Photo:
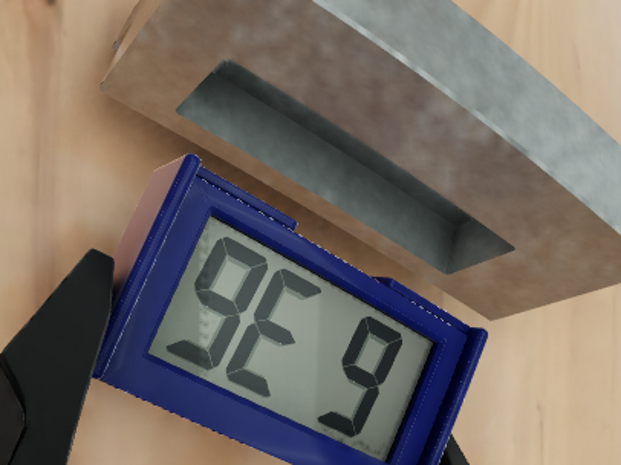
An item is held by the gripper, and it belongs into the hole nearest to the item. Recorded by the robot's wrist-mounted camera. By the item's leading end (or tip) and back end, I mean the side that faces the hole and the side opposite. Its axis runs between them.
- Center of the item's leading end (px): (331, 251)
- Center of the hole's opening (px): (353, 179)
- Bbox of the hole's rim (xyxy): [173, 56, 517, 275]
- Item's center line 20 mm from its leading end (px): (283, 363)
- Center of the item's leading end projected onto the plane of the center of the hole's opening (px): (353, 173)
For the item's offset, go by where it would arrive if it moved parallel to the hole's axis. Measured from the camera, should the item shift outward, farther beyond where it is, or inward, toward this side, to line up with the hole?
Outward
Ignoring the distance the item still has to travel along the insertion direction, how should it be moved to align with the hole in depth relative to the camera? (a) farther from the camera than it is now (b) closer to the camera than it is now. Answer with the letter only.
a
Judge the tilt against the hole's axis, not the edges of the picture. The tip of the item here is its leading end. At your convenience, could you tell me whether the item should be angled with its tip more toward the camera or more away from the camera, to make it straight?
Away
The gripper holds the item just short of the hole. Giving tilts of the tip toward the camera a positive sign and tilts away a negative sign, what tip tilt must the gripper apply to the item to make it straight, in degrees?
-13°
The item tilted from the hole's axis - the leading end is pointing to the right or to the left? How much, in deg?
Right, 7°
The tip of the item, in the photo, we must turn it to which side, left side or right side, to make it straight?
left
